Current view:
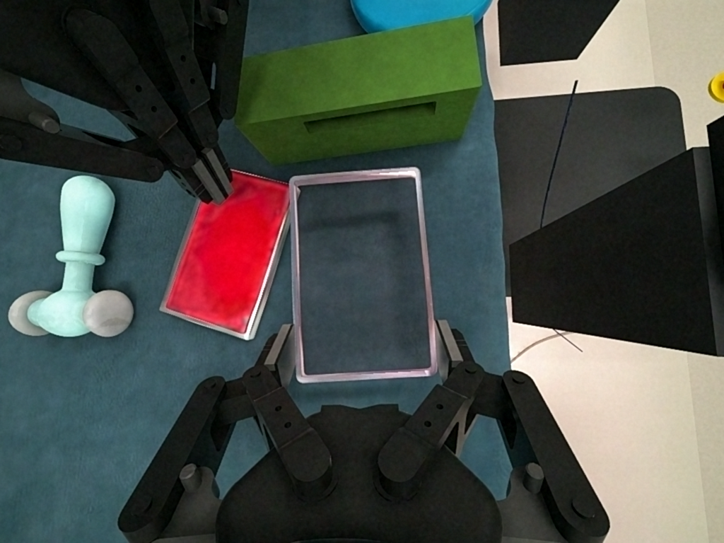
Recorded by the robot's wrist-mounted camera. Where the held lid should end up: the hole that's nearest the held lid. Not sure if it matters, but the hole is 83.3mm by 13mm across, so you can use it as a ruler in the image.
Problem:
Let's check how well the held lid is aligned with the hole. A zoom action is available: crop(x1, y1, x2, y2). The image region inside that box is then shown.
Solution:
crop(200, 10, 570, 380)
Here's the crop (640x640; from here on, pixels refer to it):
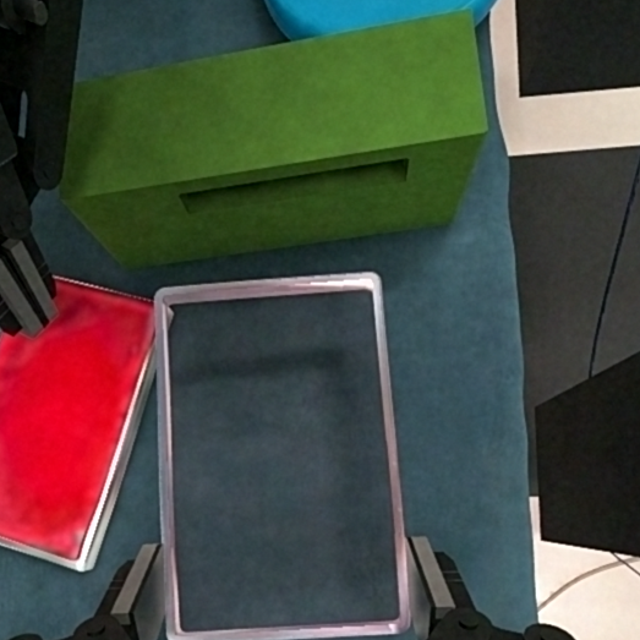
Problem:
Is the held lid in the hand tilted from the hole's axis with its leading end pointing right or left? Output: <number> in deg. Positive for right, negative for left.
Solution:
1
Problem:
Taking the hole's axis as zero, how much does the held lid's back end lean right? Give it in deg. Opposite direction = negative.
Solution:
-1
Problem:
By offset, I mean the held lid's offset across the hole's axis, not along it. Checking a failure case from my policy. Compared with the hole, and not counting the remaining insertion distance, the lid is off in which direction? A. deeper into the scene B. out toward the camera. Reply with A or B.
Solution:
A
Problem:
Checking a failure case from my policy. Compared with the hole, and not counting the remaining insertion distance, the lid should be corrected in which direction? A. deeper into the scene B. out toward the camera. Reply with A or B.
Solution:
B
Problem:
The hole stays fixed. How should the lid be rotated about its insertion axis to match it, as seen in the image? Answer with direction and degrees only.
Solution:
counterclockwise 4 degrees
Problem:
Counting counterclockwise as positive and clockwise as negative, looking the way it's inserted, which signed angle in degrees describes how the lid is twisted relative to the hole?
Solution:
-4°
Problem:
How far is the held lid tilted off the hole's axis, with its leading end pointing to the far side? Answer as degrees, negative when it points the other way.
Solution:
-1
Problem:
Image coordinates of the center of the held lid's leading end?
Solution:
[266, 285]
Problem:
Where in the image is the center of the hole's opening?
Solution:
[292, 187]
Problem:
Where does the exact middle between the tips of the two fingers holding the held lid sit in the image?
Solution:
[284, 554]
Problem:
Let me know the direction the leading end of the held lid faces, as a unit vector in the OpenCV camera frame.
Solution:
[-0.06, -0.99, 0.11]
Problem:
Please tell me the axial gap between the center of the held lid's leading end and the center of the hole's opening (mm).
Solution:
34.0
